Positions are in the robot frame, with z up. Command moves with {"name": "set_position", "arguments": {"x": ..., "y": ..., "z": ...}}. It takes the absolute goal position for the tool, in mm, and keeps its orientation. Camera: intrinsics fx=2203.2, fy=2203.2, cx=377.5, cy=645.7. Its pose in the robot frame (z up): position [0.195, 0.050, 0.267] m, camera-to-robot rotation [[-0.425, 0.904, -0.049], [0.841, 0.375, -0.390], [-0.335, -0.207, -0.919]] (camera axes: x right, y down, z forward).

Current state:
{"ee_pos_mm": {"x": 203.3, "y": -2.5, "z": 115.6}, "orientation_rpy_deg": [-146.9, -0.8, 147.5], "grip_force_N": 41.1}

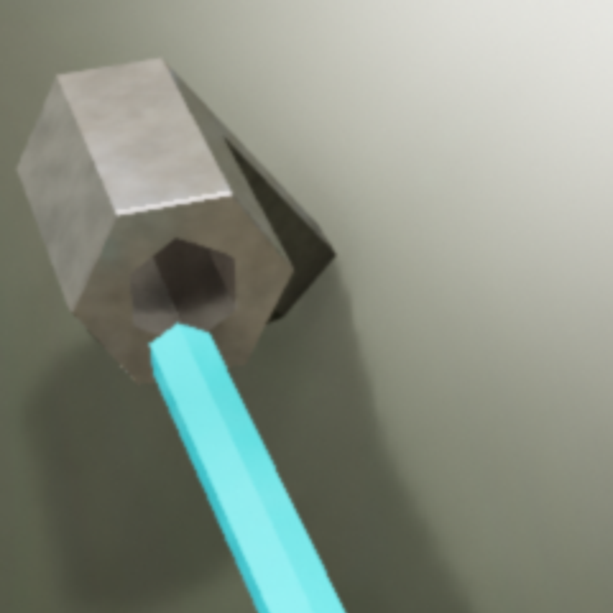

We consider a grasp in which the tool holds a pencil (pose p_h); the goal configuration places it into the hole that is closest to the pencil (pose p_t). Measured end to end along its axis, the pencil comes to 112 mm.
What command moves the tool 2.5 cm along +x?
{"name": "set_position", "arguments": {"x": 228.3, "y": -2.5, "z": 115.6}}
